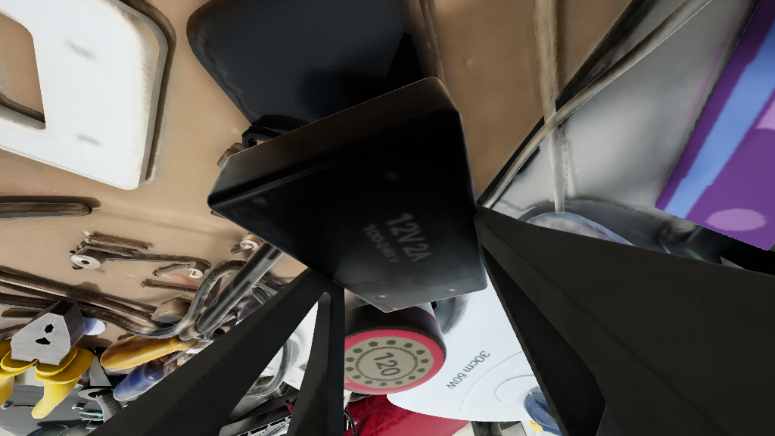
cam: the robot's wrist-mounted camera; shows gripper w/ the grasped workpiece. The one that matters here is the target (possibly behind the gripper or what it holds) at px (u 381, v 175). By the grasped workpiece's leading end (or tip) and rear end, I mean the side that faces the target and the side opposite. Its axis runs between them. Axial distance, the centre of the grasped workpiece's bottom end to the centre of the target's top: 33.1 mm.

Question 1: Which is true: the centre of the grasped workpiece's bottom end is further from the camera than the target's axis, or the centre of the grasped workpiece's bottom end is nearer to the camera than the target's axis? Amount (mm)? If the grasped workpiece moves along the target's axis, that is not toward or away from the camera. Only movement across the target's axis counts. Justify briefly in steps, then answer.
Leading end at (388, 217), target at (381, 175)
Gap along the axis ≈ 33.1 mm
Pushed straight on, it lands at (382, 174)
Its miss has a component of 0.1 px nearer to the camera
Scale that way ≈ 1.74 px/mm
Offset = 0.1 / 1.74 = 0.1 mm
Answer: Nearer, 0.1 mm
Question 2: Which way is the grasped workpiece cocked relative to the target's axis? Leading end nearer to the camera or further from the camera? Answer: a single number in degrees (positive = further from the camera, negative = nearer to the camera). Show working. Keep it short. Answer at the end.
If it were straight, the grasped workpiece would be seen about 41° from end-on
It's seen about 51° from end-on
Its rear end leans 51 - 41 = 10° further from the camera, so its leading end points nearer to the camera
Answer: -10
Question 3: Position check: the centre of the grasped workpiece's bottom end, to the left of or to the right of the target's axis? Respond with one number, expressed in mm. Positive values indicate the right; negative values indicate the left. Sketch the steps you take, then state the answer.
Leading end at (388, 217), target at (381, 175)
Gap along the axis ≈ 33.1 mm
Pushed straight on, it lands at (382, 174)
Its miss has a component of 1.1 px to the right
Scale that way ≈ 1.99 px/mm
Offset = 1.1 / 1.99 = 0.6 mm
Answer: 0.6
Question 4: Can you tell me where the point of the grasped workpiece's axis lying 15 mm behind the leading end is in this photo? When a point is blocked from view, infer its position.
(393, 249)
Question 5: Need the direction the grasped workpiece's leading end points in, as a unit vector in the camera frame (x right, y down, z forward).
[-0.11, -0.77, 0.63]
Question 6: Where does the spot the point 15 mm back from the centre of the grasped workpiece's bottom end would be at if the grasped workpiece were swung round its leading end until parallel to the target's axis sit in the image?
(392, 244)
